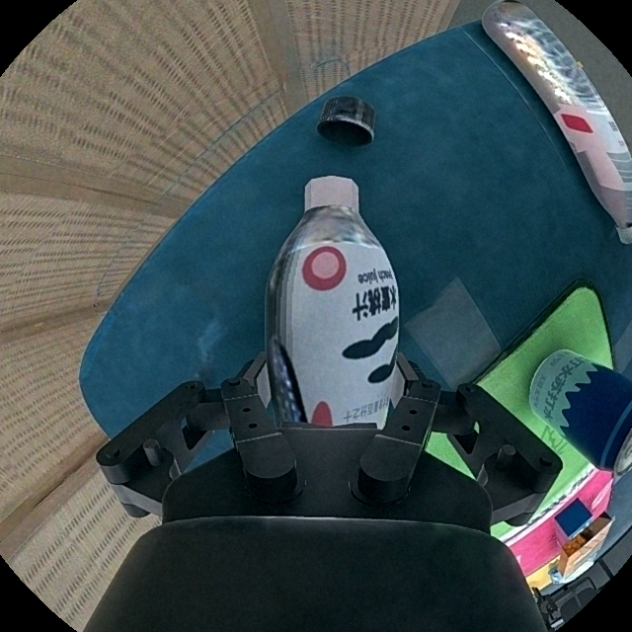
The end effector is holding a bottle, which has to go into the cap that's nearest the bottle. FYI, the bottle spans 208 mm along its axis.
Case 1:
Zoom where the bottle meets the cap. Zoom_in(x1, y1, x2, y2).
zoom_in(120, 90, 490, 460)
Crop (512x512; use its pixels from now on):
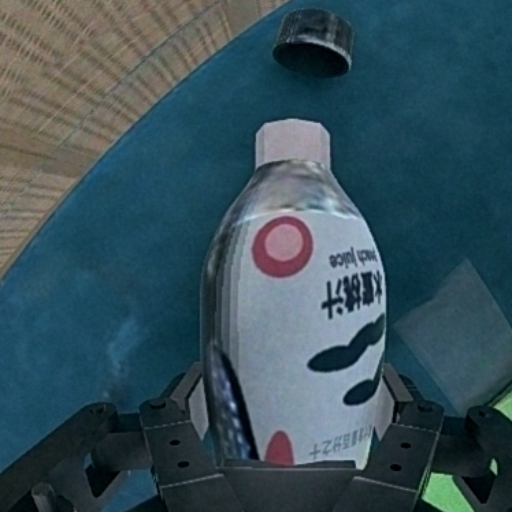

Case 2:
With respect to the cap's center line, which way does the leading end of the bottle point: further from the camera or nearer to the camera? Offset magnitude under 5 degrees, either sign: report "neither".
Further

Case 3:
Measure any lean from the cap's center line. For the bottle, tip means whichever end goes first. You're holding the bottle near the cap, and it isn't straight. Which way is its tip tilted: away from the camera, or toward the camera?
away

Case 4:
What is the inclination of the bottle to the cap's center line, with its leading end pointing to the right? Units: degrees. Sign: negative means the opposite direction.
-11.6

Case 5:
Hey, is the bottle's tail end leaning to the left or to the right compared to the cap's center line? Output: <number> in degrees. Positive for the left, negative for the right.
-11.6

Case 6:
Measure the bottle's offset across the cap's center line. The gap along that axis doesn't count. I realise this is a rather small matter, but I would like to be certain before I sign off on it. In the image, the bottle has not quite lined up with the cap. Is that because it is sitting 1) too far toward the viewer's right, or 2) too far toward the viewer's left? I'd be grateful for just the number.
2

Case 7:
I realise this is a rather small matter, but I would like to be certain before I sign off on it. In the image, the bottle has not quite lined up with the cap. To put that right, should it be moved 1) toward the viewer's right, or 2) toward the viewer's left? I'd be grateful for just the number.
1

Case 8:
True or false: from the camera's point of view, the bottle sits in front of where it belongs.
True

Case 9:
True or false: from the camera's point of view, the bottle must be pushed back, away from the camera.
True
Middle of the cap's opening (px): (310,61)
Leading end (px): (292,133)
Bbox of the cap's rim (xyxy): [276, 43, 345, 76]
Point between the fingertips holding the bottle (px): (292,386)
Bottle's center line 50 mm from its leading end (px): (293,261)
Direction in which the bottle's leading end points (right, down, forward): [0.00, -1.00, -0.08]
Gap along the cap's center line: 37.4 mm
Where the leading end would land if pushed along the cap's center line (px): (310,52)
